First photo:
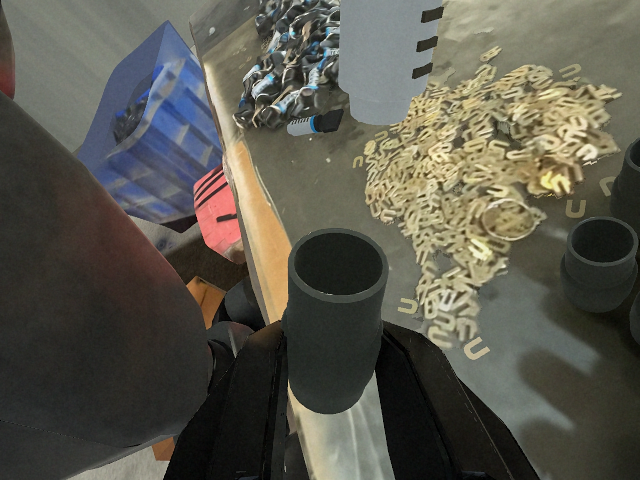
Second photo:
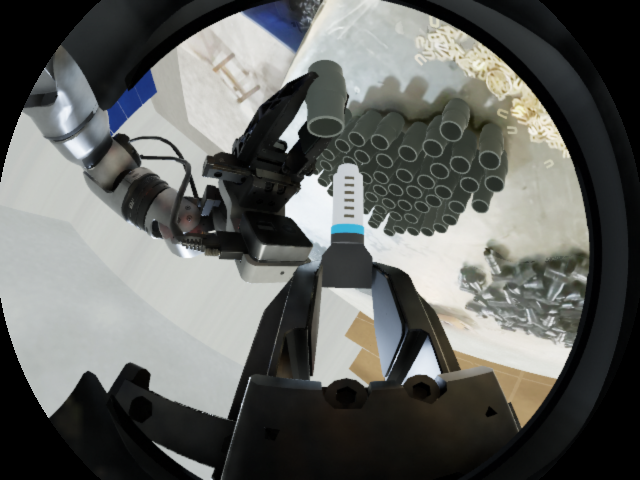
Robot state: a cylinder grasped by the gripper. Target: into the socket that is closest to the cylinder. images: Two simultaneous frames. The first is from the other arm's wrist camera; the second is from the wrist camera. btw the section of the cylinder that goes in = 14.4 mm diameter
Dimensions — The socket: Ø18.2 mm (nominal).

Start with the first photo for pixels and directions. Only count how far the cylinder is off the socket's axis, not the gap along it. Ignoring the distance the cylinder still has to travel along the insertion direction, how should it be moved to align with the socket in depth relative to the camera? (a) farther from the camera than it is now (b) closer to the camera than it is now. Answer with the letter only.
b
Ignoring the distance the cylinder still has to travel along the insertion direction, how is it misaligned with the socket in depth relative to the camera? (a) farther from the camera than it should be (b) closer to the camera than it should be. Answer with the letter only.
a
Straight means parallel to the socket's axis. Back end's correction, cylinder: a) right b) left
a
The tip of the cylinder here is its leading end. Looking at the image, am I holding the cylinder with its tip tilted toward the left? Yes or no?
No
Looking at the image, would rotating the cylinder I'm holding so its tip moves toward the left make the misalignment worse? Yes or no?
No
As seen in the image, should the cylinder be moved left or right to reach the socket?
Left
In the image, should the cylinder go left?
Yes
